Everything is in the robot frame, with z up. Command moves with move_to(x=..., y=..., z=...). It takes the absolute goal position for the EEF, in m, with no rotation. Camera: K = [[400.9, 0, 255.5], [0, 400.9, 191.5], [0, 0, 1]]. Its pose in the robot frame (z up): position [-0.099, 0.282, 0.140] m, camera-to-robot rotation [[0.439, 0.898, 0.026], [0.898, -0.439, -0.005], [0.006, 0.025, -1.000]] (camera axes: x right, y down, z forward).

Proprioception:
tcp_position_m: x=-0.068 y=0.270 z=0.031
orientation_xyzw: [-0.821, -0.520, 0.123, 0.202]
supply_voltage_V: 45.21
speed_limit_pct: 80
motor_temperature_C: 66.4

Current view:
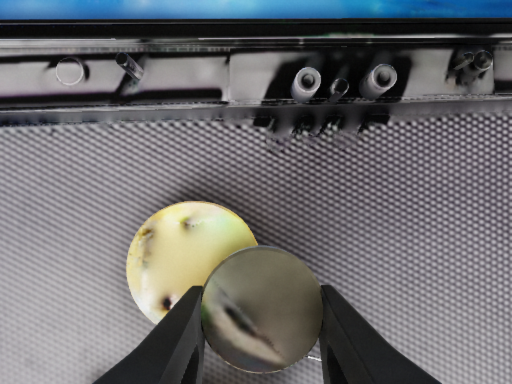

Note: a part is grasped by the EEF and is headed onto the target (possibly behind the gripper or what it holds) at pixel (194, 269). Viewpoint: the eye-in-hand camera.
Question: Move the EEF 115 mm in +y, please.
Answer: move_to(x=-0.068, y=0.385, z=0.031)
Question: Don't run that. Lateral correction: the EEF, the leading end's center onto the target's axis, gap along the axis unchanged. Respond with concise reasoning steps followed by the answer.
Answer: Now at x=-0.068 y=0.270 z=0.031
Move by x=-0.016 y=-0.014 z=0.000
x: -0.068 - 0.016 = -0.084
y: 0.270 - 0.014 = 0.256
z: 0.031 + 0.000 = 0.031
=> move_to(x=-0.084, y=0.256, z=0.031)
